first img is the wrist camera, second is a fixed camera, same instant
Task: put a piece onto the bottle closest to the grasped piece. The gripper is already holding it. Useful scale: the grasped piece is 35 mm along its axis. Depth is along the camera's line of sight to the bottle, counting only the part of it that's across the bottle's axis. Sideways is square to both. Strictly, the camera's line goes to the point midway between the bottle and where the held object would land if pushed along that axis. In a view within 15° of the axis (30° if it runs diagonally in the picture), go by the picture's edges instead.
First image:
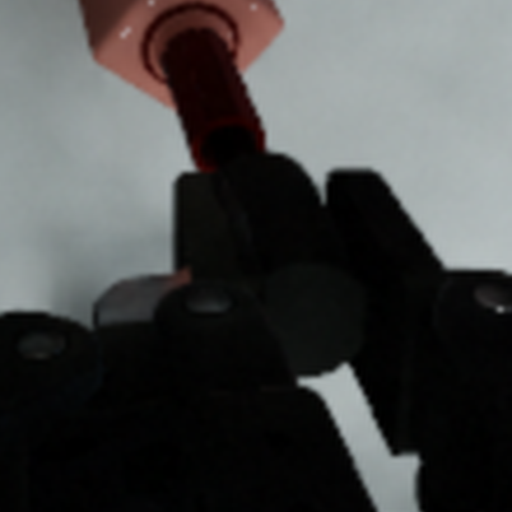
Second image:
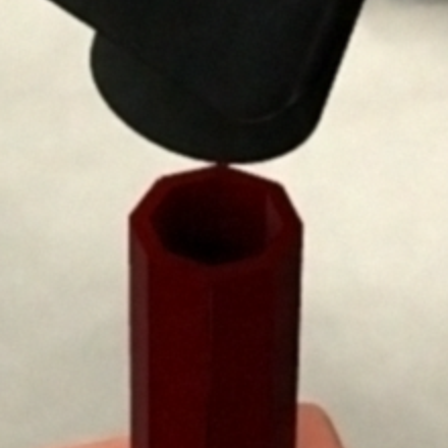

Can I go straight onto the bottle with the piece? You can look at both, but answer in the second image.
Not yet. Tilt the piece's back end 14° left and 3° away from the camera, pivoting on its leading end. Move the piece 0.8 mm right and 1.3 mm away from the camera. Then guide it straight on.
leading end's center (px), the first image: [260, 202]
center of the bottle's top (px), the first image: [229, 148]
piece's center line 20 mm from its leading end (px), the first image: [283, 265]
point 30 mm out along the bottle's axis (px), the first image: [276, 273]
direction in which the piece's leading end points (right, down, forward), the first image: [-0.02, -0.33, 0.95]
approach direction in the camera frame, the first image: [-0.11, -0.53, 0.84]
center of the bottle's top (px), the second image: [216, 220]
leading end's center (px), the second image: [206, 81]
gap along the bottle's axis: 14.3 mm
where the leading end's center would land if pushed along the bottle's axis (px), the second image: [204, 233]
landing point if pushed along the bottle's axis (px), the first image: [238, 147]
